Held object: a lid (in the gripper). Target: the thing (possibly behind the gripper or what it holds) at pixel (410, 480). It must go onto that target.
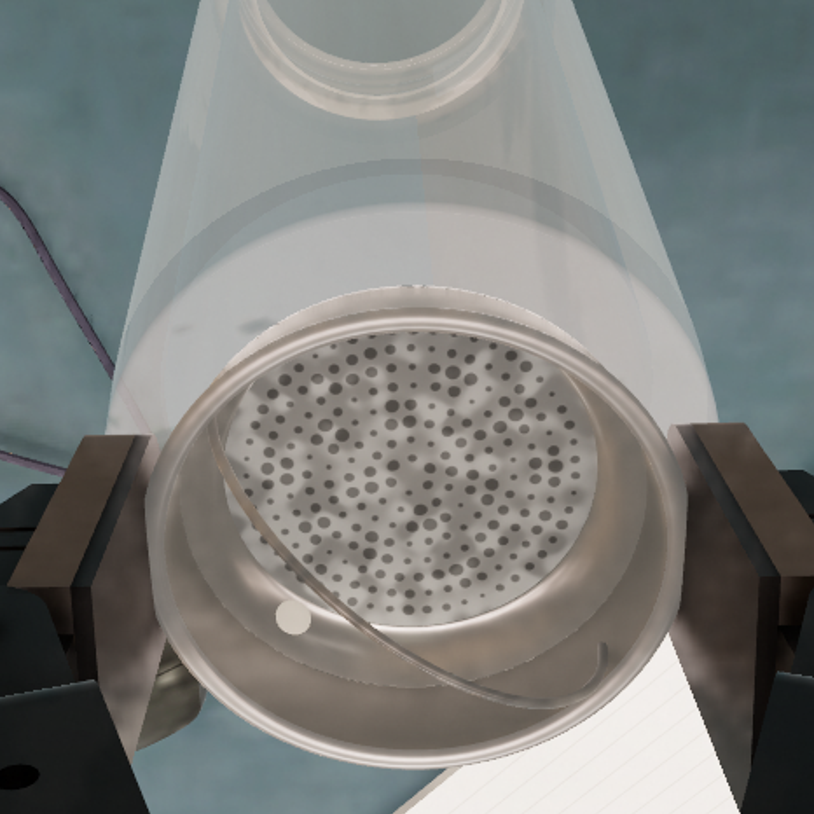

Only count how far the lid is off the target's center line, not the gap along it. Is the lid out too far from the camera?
No
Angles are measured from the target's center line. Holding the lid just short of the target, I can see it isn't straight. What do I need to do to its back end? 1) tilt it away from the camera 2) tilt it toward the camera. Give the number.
1
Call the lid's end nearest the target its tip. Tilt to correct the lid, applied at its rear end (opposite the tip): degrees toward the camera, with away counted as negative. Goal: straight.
-4°
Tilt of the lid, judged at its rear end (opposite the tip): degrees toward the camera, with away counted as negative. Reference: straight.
4°
